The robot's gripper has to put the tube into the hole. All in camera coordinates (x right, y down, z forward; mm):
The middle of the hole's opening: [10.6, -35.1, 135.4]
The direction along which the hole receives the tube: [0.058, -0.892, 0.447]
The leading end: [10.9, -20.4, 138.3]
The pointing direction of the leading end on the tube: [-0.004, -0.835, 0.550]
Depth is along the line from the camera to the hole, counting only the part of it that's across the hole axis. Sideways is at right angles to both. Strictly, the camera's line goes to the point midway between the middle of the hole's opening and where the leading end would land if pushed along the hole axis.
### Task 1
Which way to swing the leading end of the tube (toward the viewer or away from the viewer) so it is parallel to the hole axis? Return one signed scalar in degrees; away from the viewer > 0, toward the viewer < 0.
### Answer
-7
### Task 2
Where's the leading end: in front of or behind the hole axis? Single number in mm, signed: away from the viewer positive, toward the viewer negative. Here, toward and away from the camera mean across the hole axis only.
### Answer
9.2
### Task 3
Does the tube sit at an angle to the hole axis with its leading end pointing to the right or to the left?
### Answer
left
